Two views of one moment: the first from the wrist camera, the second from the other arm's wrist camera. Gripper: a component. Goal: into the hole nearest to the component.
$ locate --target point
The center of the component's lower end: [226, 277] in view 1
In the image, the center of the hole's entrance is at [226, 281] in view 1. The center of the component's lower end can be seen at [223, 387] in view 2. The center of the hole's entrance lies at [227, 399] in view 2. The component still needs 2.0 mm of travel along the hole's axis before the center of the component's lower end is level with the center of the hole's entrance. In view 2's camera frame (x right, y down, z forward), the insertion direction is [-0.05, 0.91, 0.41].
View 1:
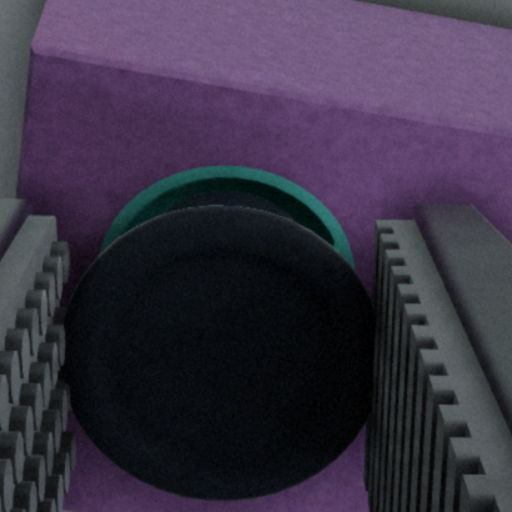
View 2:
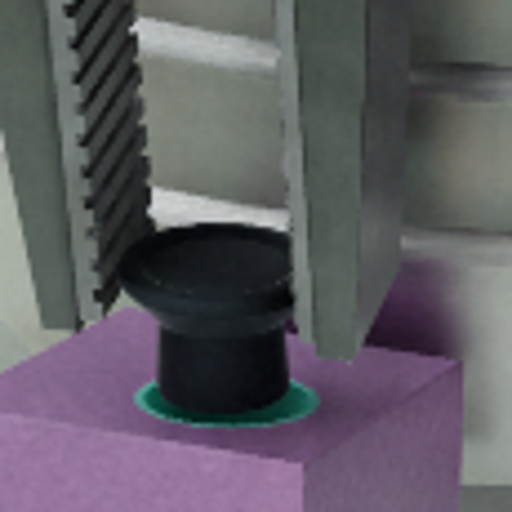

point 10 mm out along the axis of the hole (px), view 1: [224, 344]
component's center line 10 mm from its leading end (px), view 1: [223, 327]
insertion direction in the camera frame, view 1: [-0.01, -0.57, 0.82]
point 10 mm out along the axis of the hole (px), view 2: [227, 321]
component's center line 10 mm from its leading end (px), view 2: [221, 313]
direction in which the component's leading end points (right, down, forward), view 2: [-0.04, 0.85, 0.53]
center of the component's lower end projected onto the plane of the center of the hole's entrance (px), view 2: [223, 403]
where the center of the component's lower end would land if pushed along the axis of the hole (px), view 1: [226, 266]

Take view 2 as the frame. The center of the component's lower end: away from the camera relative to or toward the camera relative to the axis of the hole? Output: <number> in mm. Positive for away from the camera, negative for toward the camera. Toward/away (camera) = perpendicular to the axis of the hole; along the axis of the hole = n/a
-1.6

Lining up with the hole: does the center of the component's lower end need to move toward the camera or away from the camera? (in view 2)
away

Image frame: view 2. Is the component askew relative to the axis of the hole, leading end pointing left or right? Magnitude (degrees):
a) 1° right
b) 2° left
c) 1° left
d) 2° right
d

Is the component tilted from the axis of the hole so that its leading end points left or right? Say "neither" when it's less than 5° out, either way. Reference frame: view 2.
neither

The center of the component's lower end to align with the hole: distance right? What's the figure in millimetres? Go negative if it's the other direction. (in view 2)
0.5

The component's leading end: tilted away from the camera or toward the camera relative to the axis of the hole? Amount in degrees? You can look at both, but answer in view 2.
8° away

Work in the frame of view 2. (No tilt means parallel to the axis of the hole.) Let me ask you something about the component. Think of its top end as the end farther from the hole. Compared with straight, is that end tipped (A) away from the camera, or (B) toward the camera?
B

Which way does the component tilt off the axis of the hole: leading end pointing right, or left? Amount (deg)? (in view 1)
1° right
